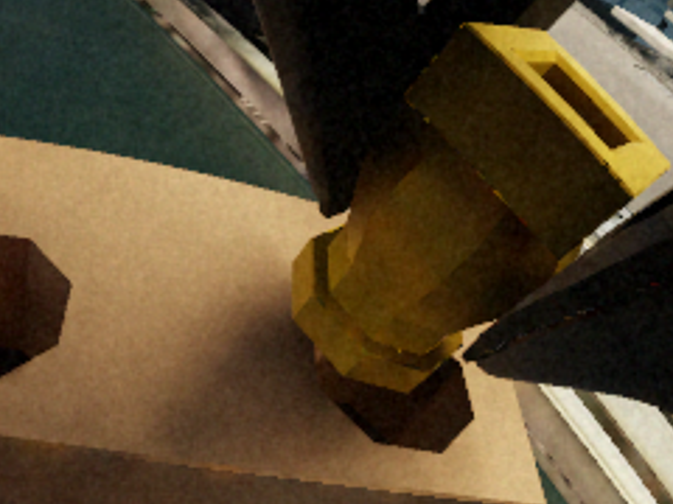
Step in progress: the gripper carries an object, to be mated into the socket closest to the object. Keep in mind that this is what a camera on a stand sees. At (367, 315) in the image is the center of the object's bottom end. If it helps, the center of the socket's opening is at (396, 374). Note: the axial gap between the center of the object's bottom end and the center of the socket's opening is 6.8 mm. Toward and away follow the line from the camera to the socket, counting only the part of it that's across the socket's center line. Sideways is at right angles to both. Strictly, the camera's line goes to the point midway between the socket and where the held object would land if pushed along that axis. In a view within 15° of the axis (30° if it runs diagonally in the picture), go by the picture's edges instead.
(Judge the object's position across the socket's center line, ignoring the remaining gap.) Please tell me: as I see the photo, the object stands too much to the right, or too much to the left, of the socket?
Too much to the left
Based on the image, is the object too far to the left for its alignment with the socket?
Yes
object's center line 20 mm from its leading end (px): (473, 205)
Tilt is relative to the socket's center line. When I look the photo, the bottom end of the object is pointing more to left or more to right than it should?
left
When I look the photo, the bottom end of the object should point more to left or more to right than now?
right
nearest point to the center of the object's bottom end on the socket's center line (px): (422, 341)
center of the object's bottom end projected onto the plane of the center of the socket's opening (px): (344, 350)
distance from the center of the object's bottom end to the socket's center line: 7.4 mm
